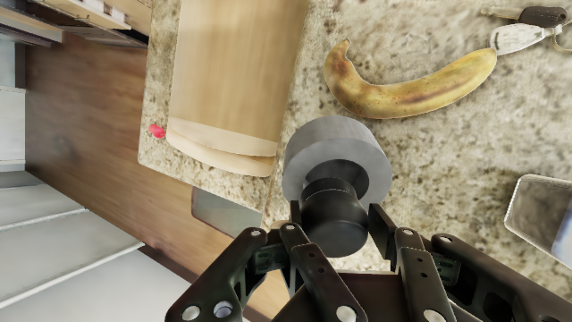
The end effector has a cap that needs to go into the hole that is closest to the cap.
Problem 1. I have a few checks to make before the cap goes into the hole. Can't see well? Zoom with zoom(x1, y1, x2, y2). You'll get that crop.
zoom(260, 140, 430, 310)
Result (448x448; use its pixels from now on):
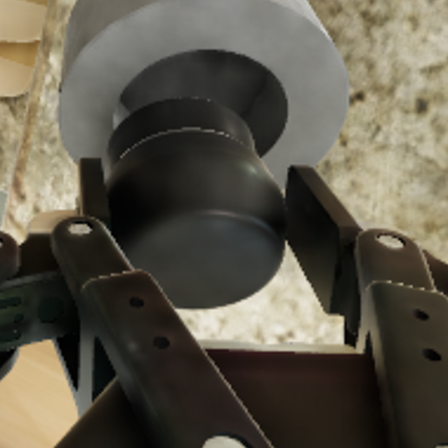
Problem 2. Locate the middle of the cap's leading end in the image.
x=179, y=154
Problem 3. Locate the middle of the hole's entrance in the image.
x=199, y=120
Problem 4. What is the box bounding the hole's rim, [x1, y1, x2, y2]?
[114, 49, 287, 179]
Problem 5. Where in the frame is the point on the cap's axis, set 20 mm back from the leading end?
x=187, y=201
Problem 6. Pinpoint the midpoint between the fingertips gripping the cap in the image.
x=189, y=186
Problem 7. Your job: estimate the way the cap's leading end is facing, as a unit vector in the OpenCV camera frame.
[0.04, -0.55, 0.84]
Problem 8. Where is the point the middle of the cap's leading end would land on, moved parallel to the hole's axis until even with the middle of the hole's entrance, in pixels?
x=176, y=135
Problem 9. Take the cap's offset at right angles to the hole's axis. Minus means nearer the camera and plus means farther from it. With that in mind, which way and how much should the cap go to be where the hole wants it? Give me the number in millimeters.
-5.3 mm
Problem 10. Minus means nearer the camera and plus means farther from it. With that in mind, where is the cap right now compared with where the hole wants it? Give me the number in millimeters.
+5.3 mm
